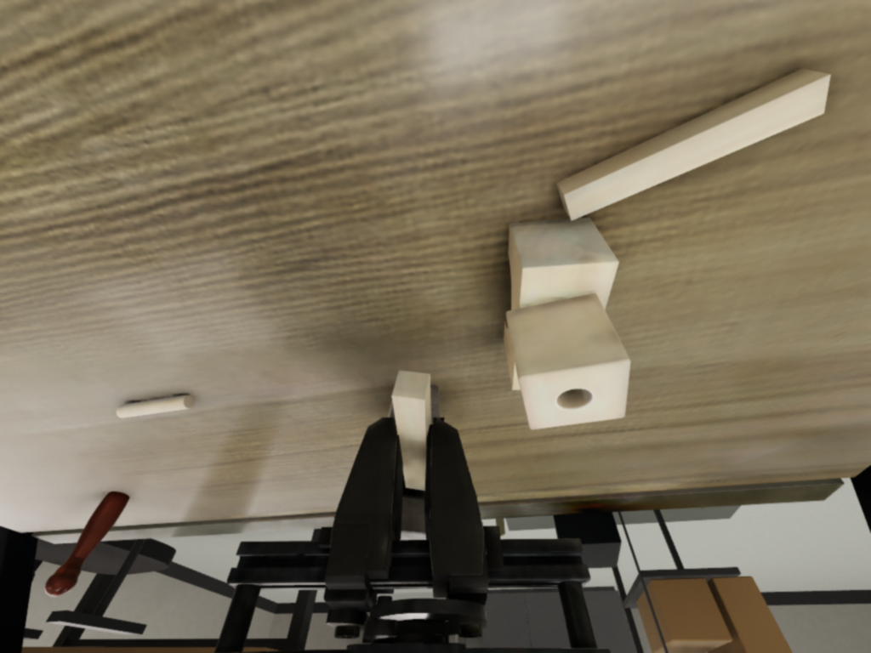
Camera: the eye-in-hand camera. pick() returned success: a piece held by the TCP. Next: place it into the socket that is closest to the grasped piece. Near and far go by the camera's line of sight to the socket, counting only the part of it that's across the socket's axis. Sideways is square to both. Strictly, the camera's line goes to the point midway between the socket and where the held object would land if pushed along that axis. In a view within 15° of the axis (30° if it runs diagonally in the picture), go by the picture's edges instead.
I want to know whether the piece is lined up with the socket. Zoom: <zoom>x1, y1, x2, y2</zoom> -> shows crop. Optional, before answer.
<zoom>370, 420, 470, 520</zoom>
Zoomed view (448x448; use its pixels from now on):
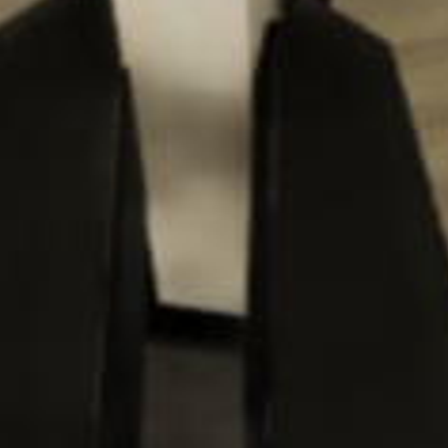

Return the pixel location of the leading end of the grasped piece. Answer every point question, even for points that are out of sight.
(218, 259)

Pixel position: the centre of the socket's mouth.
(183, 277)

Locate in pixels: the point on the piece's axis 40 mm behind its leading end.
(202, 54)

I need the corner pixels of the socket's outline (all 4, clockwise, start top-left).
(131, 213), (243, 227), (238, 344), (120, 330)

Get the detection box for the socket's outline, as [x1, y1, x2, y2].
[120, 213, 243, 344]

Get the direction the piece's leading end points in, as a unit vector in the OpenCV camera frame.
[0.00, 0.71, 0.70]

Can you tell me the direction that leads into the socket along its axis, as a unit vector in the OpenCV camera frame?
[-0.23, 0.71, 0.66]

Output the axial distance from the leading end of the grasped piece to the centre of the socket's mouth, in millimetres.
3.8 mm

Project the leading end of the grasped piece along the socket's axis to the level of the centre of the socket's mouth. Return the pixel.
(211, 275)

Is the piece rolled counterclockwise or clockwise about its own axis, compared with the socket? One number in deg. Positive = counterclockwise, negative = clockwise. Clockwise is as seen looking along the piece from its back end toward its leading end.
-7

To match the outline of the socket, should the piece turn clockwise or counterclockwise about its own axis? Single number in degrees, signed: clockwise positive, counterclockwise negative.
-7

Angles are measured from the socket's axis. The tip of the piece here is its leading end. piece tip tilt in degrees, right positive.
12

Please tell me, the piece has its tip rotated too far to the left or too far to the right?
Too far to the right.

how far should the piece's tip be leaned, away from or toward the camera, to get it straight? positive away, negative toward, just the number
-7°

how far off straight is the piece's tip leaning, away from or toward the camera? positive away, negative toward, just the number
+7°

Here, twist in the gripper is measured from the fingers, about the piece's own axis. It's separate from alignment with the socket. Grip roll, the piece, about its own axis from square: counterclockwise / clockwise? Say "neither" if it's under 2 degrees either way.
clockwise

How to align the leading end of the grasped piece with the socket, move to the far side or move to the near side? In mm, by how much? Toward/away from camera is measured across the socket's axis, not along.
near side, 1.5 mm

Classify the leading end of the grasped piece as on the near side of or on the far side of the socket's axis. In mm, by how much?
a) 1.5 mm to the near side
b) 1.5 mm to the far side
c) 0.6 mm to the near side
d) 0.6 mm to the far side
b

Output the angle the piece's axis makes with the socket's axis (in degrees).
14 degrees
